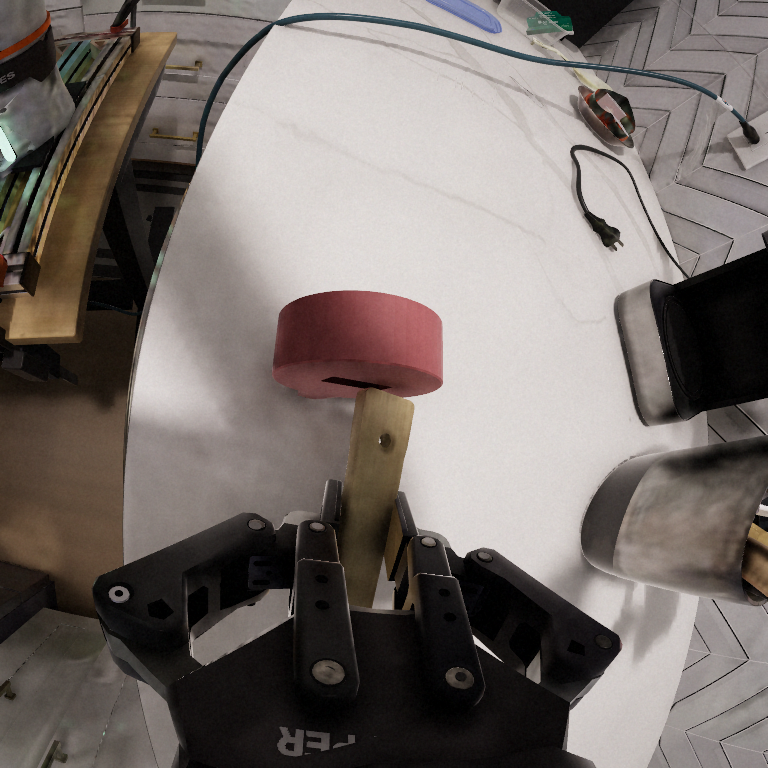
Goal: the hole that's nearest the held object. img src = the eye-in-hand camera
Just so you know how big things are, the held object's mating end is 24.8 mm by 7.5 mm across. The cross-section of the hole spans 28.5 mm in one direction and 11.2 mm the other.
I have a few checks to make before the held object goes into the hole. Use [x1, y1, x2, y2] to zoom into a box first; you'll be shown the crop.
[220, 360, 490, 630]
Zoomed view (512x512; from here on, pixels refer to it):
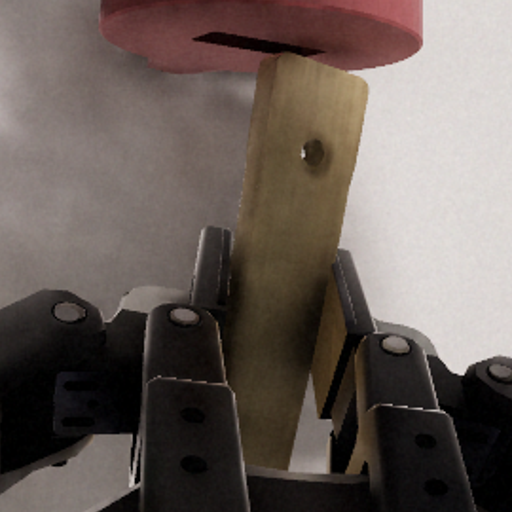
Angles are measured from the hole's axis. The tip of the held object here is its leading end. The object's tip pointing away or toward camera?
away
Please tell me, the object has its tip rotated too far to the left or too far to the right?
Too far to the right.
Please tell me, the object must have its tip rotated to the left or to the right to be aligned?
To the left.
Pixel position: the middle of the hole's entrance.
[260, 45]
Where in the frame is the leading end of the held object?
[317, 65]
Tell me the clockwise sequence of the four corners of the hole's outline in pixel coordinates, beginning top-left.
[189, 39], [213, 30], [328, 51], [300, 58]
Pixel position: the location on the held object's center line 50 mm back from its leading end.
[280, 297]
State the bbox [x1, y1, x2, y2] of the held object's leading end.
[262, 48, 369, 81]
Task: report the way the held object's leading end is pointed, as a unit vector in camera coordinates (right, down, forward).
[0.15, -0.95, 0.27]
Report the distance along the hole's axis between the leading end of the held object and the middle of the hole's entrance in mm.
3.4 mm
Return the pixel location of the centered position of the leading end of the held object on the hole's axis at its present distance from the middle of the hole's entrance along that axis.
[259, 61]
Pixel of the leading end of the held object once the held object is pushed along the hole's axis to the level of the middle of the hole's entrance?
[317, 50]
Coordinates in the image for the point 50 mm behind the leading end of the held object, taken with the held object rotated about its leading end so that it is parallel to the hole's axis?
[309, 298]
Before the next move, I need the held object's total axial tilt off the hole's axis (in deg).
7.8 deg
